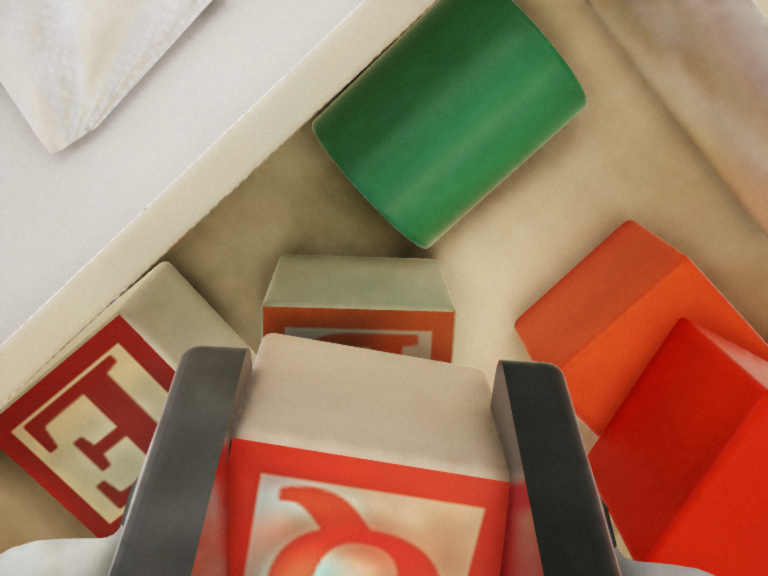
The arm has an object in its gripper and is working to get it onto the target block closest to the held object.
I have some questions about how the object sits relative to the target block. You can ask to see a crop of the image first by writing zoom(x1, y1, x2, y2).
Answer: zoom(230, 176, 630, 576)
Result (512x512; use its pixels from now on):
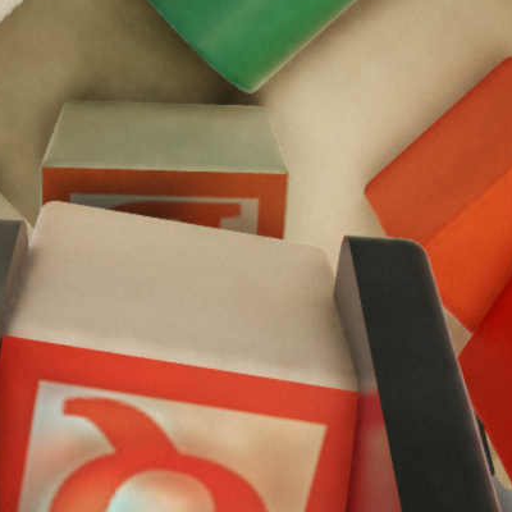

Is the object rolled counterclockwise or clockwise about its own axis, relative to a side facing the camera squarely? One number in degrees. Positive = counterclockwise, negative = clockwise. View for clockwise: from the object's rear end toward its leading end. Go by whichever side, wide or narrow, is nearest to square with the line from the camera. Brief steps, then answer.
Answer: Across its leading end, its midline runs from (22,327) to (297,371)
Square to the camera, that would run from (21,348) to (300,351)
So it's rolled about 9° clockwise
Answer: -9

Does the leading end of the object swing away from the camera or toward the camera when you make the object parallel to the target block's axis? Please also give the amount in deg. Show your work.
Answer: If it were straight, the object would be seen about 28° from end-on
It's seen about 28° from end-on
Its rear end leans 28 - 28 = 0°
Answer: 0°

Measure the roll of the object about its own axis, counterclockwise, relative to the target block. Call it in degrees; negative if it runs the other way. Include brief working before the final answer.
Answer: Across its leading end, its midline runs from (22,327) to (297,371)
Matched to the target block, that would run from (20,346) to (300,353)
So it's rolled about 9° clockwise
Answer: -9

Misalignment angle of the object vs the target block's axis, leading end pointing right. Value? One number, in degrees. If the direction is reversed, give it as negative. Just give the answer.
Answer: 0

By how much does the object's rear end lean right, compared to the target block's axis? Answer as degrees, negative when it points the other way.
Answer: 0

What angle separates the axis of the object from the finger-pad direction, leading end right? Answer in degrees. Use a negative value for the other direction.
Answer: -1

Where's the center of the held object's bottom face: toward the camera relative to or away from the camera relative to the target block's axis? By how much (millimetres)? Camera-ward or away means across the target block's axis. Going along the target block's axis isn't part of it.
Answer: away, 0.3 mm

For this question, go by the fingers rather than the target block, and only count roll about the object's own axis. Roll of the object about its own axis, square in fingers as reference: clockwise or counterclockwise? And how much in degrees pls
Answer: clockwise, 8°

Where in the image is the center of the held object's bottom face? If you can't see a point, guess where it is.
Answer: (161,349)

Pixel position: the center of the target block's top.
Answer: (161,282)

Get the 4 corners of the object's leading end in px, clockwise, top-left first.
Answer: (43,194), (329,243), (268,490), (2,450)

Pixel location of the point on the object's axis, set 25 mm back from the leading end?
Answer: (158,492)

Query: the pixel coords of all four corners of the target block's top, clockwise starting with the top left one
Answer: (37,162), (292,169), (276,393), (39,388)

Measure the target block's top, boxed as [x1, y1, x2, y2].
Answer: [37, 162, 292, 393]

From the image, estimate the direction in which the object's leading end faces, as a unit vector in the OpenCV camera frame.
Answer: [-0.02, -0.29, 0.96]

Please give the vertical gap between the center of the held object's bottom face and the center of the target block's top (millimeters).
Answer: 16.4 mm

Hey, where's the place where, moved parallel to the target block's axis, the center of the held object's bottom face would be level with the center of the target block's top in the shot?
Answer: (162,285)

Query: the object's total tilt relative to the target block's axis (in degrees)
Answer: 0°
